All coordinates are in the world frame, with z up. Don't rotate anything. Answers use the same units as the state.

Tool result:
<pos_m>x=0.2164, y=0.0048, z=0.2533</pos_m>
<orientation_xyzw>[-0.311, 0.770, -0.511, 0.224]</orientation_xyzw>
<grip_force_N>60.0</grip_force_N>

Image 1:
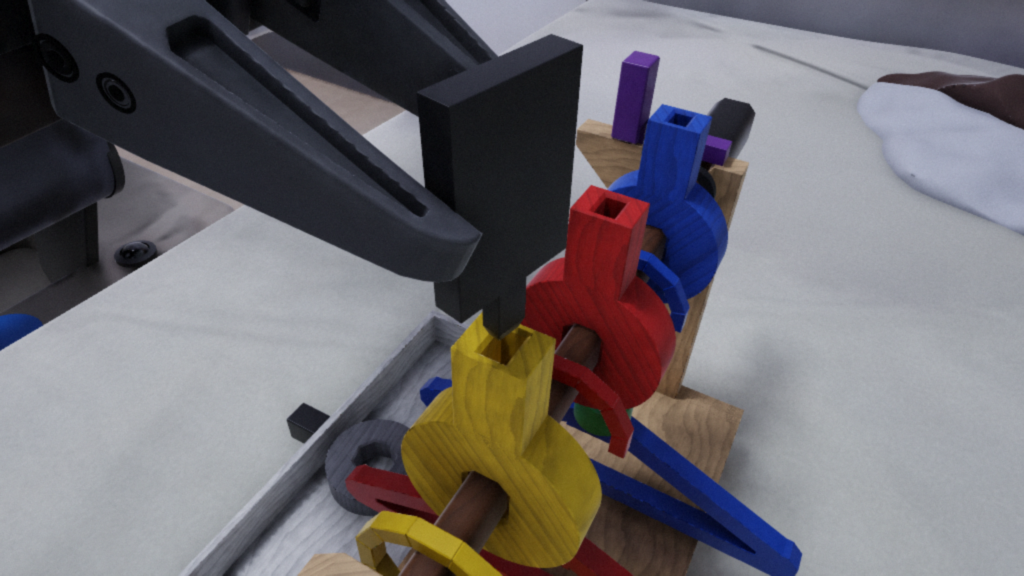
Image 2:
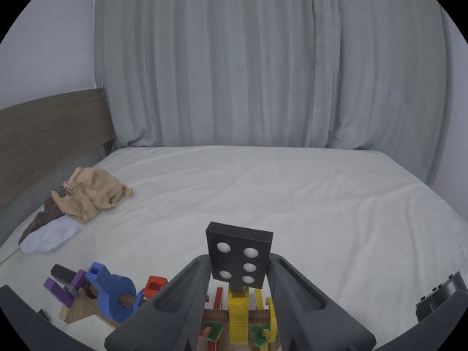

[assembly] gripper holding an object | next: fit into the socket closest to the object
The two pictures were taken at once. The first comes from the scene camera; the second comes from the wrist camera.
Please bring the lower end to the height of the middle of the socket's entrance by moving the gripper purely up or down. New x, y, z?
x=0.2164, y=0.0048, z=0.2501
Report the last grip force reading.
60.0 N
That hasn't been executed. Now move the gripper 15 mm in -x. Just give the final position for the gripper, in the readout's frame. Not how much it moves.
x=0.2014, y=0.0048, z=0.2533
